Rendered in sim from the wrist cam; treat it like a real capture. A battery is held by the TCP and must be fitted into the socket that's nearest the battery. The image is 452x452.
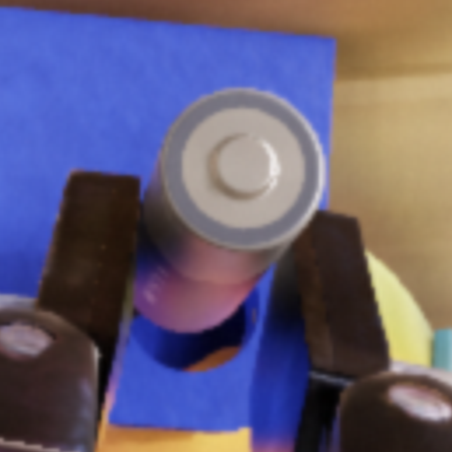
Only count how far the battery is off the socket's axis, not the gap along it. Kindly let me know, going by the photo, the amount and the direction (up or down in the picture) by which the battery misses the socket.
Up, 2 mm
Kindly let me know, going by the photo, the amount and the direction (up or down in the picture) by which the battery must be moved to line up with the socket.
Down, 2 mm
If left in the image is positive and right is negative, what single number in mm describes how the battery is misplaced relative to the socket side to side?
+2 mm
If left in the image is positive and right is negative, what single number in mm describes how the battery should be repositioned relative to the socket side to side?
-2 mm
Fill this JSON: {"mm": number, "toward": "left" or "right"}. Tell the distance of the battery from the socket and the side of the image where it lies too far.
{"mm": 2, "toward": "left"}
